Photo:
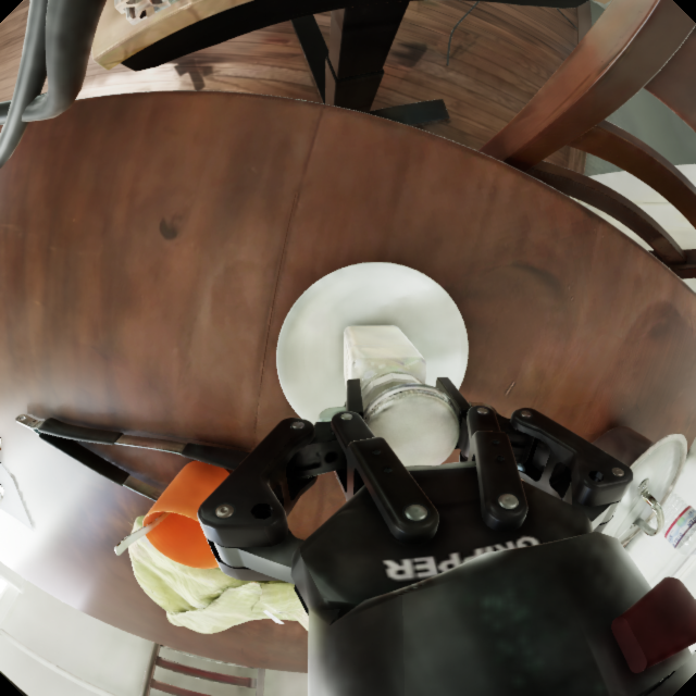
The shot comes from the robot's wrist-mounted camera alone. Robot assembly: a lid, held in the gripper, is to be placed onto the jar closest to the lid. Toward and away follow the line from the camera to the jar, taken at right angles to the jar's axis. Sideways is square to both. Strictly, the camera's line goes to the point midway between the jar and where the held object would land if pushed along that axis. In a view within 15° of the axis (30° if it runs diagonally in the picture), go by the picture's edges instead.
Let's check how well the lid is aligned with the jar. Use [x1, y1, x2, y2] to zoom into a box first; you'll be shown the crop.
[320, 360, 470, 510]
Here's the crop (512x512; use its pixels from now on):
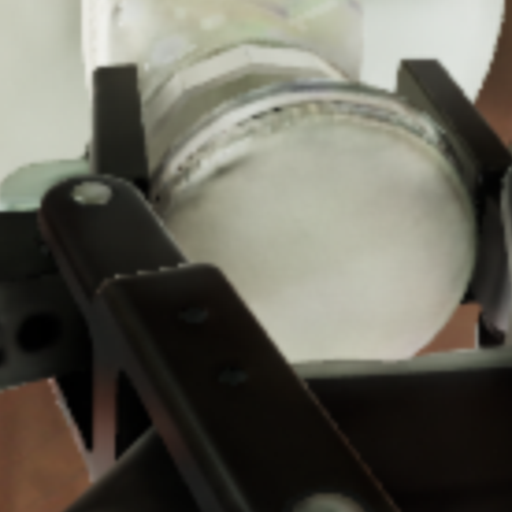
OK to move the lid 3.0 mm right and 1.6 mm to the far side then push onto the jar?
No. That move goes the wrong way. Tilt the lid's rear end 3° right, pivoting on its leading end. Shift the lid 3.0 mm left and 1.6 mm to the far side. Then slide it straight on.
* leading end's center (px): [302, 229]
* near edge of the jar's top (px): [214, 74]
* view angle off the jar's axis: 32°
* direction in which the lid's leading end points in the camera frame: [0.00, -0.32, 0.95]
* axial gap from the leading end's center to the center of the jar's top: 17.4 mm
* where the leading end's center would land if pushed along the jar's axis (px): [276, 166]
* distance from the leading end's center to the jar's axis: 3.4 mm
